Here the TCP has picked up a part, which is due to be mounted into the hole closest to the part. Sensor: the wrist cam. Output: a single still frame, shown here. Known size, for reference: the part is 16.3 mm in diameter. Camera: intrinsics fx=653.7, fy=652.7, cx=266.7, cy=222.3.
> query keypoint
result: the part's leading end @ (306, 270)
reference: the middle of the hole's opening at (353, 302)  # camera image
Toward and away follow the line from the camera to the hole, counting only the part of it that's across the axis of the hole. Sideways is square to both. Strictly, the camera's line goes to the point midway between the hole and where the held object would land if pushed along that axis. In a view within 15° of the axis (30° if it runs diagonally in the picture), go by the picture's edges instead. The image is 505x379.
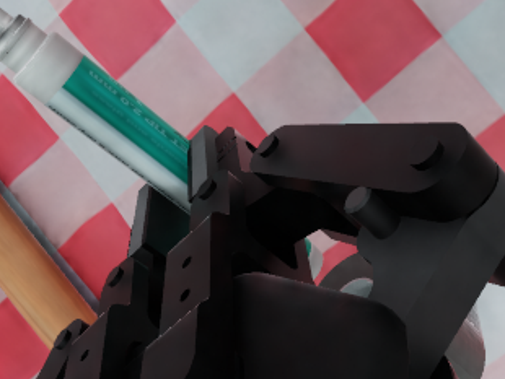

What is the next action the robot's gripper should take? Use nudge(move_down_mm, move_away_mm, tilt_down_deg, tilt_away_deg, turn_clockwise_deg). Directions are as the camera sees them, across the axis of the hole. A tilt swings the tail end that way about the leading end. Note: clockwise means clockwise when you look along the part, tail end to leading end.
nudge(-1.5, -1.8, -1, -4, 0)
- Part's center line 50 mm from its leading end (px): (186, 175)
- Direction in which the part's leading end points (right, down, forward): [0.70, 0.56, 0.45]
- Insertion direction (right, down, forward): [0.66, 0.55, 0.50]
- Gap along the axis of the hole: 21.4 mm
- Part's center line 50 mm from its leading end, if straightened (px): (190, 176)
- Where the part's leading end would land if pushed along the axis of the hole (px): (347, 304)
